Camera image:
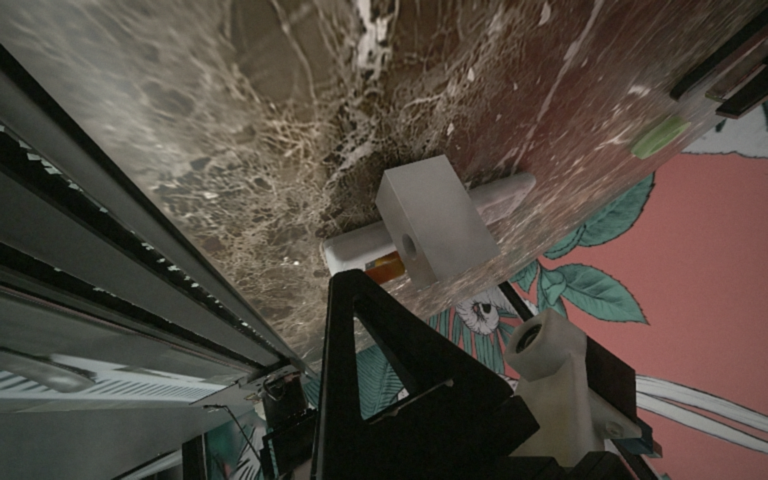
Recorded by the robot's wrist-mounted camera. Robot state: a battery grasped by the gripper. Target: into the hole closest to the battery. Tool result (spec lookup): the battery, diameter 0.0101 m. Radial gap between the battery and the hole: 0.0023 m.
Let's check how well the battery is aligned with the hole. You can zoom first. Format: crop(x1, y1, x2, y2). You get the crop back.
crop(350, 200, 450, 300)
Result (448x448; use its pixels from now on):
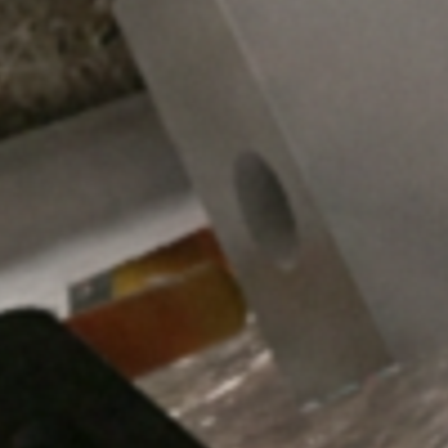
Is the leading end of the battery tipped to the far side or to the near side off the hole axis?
Far side
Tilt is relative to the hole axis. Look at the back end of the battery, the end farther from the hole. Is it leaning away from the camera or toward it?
Toward it
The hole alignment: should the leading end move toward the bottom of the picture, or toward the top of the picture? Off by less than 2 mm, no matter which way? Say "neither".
Up
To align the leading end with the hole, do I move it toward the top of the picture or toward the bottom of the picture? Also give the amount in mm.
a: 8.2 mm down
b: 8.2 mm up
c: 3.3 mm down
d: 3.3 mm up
b
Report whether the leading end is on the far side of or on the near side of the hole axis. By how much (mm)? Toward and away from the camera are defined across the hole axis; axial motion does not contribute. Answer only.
Far side, 17.6 mm
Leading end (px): (230, 295)
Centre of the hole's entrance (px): (264, 209)
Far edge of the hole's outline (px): (244, 220)
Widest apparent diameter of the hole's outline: 128 px
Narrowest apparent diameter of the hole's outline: 49 px
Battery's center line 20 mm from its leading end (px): (101, 349)
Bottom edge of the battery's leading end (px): (245, 332)
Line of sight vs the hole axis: 68 deg
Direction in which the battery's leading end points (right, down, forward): [0.81, -0.26, 0.52]
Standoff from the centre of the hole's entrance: 1.7 mm
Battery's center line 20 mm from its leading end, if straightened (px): (88, 353)
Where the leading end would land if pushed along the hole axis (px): (242, 291)
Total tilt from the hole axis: 14 deg
